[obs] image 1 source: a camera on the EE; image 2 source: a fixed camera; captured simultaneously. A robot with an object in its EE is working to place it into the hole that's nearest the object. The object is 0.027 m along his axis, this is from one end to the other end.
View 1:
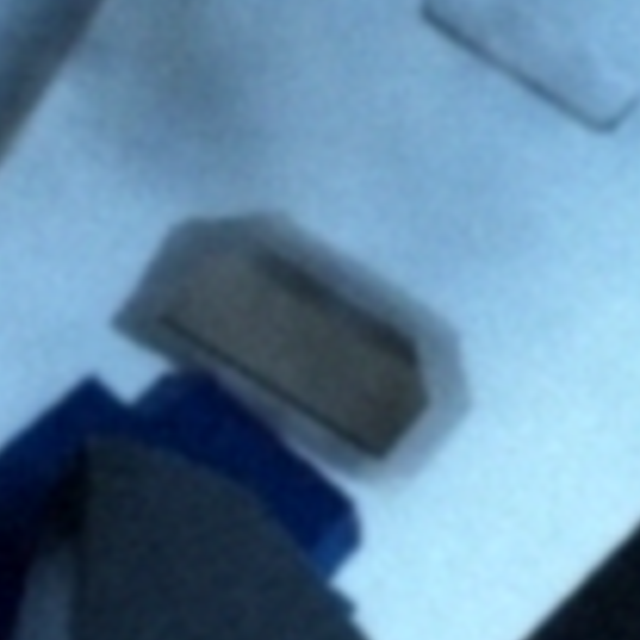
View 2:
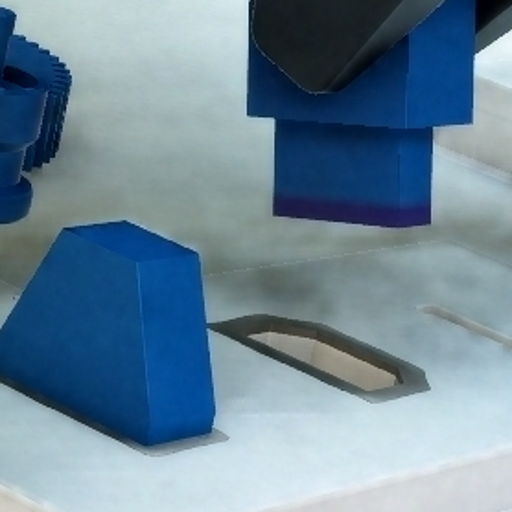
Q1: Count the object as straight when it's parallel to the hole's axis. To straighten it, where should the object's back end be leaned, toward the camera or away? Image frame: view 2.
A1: It should be leaned toward the camera.
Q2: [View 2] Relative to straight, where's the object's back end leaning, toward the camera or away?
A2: It's leaning away from the camera.
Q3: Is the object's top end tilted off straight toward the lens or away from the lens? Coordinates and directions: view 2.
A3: Away from the lens, 9 degrees.
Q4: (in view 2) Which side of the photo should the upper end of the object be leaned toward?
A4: The right.
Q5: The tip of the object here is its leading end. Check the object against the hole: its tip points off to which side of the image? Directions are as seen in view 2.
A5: Right
